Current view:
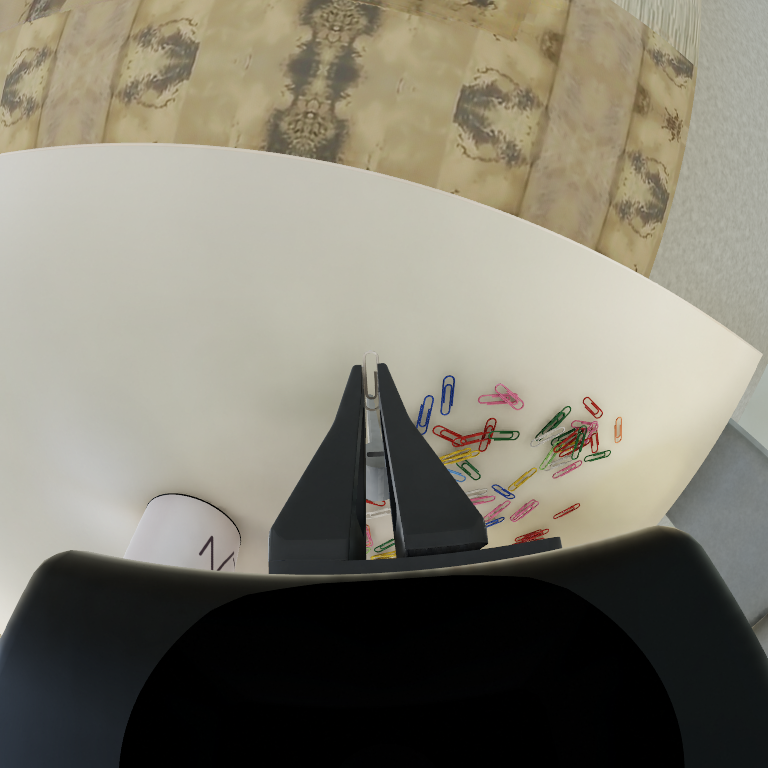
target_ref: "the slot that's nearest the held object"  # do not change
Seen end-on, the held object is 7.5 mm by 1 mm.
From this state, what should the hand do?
Swing the held object's tail end 3° right, pivoting on its leading end. Roll it 4° counterclockwise, as seen from its tail end. Move the held object 2.1 mm right. Then guide it straight in.

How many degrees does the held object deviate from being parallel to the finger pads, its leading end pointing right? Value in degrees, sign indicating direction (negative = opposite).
0
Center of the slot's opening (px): (377,454)
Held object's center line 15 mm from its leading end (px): (370,379)
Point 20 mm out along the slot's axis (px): (377,417)
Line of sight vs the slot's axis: 51°
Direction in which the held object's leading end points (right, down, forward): [0.04, 0.88, 0.47]
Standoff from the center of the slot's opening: 23.2 mm
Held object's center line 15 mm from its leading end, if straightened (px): (372,379)
